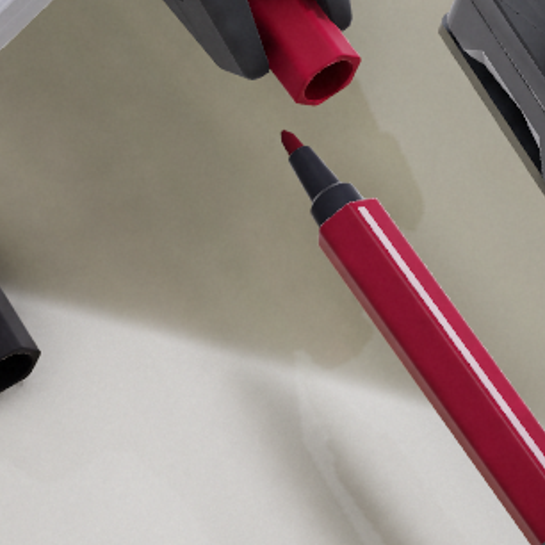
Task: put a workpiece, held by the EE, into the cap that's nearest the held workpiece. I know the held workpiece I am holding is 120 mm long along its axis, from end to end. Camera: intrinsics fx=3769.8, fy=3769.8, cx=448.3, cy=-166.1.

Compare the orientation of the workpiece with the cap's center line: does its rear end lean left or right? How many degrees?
left, 1°

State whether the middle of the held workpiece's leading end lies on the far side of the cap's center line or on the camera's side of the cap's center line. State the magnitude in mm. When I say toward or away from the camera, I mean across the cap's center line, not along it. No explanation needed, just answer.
far side, 0.8 mm

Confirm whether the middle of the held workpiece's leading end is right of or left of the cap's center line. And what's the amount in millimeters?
left, 9.7 mm
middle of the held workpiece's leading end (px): [282, 130]
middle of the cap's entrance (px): [328, 81]
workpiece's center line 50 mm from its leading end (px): [472, 395]
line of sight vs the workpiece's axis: 65°
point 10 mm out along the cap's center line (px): [366, 130]
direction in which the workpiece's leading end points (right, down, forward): [-0.55, -0.70, 0.46]
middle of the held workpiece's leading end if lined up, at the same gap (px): [334, 88]
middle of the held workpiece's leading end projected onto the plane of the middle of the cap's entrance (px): [276, 123]
